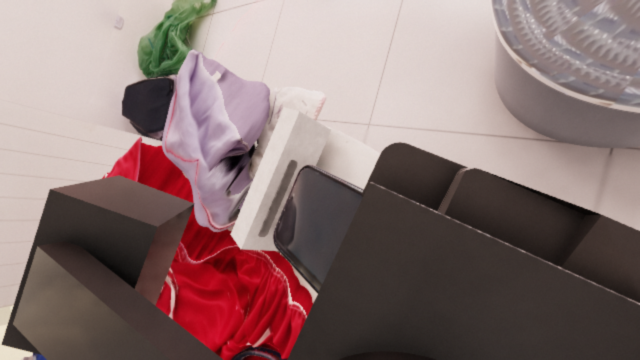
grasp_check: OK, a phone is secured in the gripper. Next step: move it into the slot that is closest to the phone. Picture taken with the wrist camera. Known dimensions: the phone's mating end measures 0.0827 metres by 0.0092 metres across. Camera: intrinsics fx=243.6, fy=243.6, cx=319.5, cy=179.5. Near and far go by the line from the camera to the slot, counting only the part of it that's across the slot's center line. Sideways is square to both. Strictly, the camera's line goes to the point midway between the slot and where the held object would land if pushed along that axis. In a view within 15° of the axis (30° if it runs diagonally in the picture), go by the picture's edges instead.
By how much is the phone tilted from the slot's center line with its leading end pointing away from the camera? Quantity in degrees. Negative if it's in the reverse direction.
0
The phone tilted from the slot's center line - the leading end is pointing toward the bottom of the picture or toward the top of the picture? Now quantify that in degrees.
1 degree down
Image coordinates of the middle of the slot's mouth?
(278, 199)
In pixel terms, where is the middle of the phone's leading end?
(288, 201)
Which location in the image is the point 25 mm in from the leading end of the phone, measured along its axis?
(303, 213)
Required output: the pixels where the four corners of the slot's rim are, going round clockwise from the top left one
(290, 158), (298, 162), (266, 237), (257, 236)
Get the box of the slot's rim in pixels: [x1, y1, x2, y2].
[257, 158, 298, 237]
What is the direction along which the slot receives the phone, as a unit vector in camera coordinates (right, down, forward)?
[-0.60, -0.34, 0.72]
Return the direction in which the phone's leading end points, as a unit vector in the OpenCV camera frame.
[-0.61, -0.33, 0.71]
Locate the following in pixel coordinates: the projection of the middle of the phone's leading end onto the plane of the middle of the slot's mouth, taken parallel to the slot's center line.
(279, 194)
